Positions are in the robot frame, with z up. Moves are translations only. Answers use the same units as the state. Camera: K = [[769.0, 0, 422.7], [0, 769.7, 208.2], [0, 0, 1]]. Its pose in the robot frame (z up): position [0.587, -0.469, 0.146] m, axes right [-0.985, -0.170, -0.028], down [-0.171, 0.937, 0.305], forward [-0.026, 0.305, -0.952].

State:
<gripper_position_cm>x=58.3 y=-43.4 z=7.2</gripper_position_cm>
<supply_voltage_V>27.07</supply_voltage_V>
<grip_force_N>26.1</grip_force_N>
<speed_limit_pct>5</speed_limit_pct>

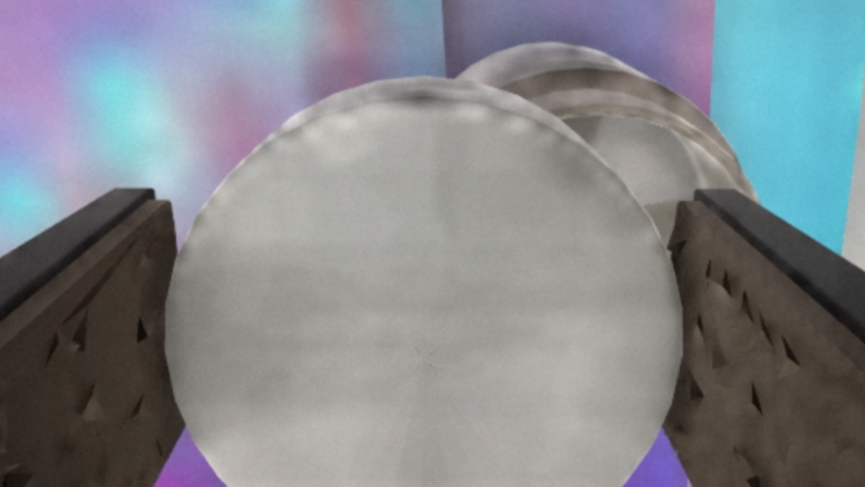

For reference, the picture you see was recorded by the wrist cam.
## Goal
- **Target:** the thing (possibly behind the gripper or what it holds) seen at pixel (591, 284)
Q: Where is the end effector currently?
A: x=58.3 y=-43.4 z=7.2

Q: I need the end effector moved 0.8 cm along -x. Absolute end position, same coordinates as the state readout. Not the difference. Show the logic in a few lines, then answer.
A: Now at x=58.3 y=-43.4 z=7.2
Move by x=-0.8 y=0.0 z=0.0
x: 58.3 - 0.8 = 57.5
y: -43.4 + 0.0 = -43.4
z: 7.2 + 0.0 = 7.2
So: x=57.5 y=-43.4 z=7.2

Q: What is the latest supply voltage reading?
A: 27.07 V

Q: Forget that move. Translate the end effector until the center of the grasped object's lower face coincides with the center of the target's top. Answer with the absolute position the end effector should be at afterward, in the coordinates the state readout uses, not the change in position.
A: x=56.2 y=-43.5 z=6.2
